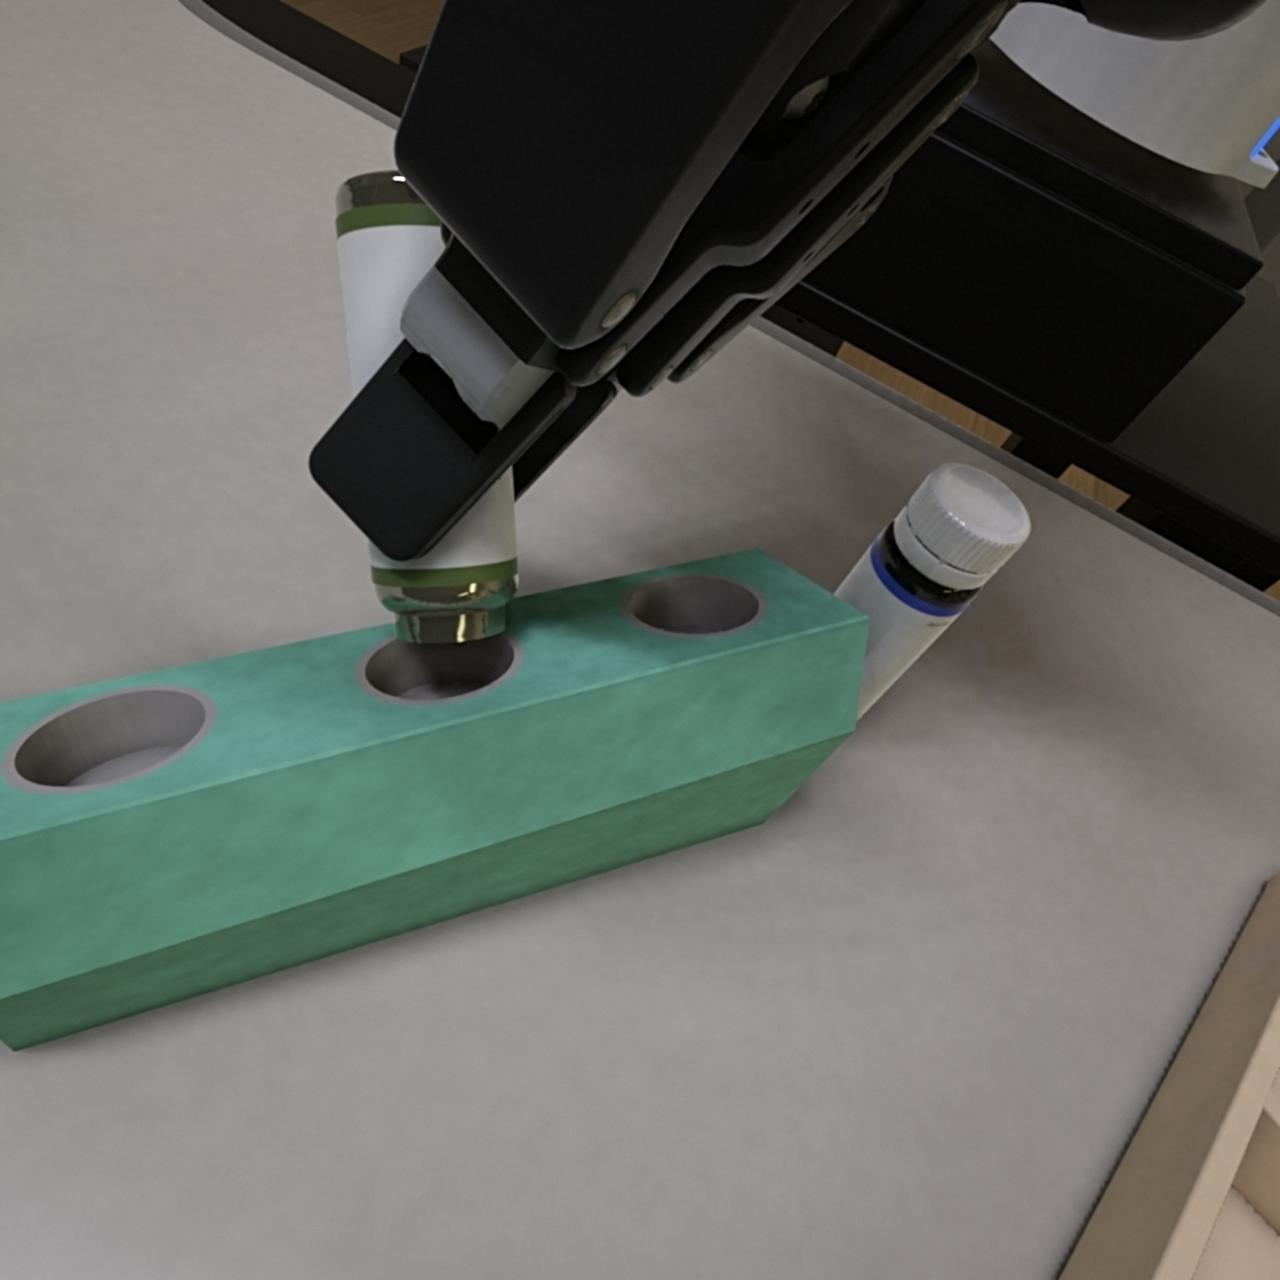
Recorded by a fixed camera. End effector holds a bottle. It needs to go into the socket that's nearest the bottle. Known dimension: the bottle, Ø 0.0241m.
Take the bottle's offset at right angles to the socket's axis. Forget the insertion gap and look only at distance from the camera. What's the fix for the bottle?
Move it toward the camera.

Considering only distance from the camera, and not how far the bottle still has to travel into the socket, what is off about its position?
It is too far from the camera

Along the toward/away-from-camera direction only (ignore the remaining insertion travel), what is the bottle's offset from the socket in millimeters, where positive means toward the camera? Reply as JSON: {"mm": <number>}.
{"mm": -3.3}

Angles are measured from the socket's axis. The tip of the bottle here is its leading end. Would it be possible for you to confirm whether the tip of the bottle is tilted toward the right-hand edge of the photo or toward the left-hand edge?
It is tilted toward the left-hand edge.

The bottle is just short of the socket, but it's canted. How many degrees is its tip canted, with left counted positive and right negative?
+3°

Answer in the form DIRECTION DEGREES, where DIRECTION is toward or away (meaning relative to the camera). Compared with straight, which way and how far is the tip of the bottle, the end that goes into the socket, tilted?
toward 15

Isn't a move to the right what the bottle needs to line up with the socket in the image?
No
